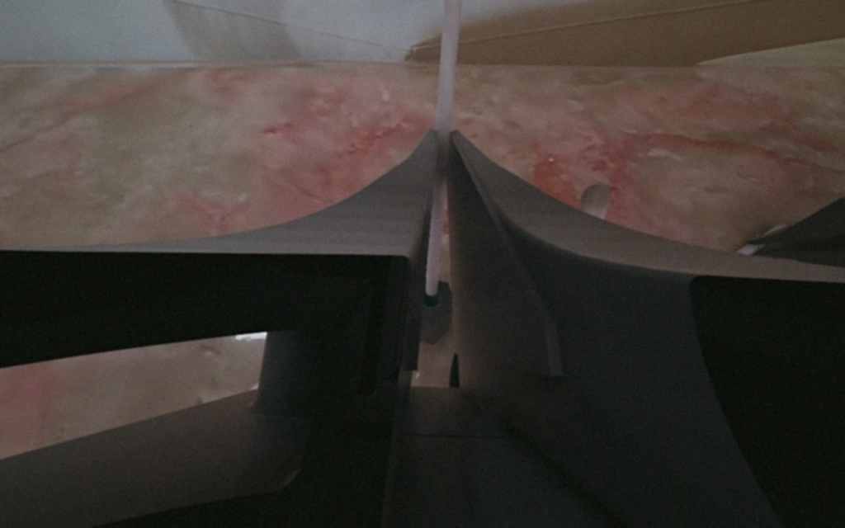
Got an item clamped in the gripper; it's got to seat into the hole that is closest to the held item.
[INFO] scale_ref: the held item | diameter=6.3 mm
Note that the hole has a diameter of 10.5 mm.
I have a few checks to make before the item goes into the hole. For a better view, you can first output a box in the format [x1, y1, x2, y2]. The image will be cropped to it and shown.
[400, 250, 500, 350]
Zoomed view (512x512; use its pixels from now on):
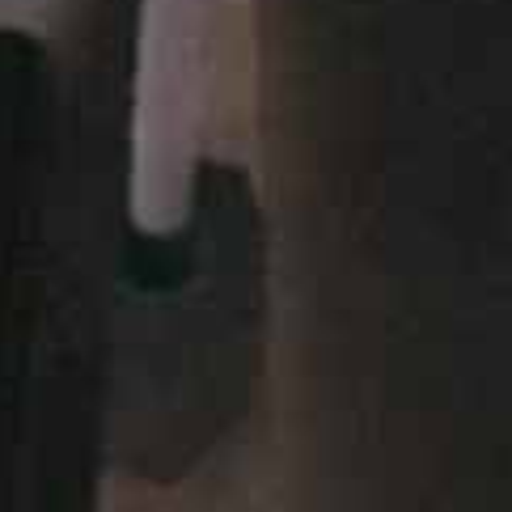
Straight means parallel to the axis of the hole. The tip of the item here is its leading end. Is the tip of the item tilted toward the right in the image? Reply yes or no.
yes
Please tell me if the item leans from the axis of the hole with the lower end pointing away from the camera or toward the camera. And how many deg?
Toward, 9.7 deg
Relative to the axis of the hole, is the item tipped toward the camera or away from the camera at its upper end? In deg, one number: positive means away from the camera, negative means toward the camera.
9.7
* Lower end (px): [159, 222]
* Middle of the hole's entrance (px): [158, 249]
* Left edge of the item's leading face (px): [134, 219]
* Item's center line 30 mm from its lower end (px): [172, 42]
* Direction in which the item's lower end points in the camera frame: [-0.02, 0.64, 0.77]
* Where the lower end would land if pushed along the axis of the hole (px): [157, 234]
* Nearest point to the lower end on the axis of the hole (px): [160, 237]
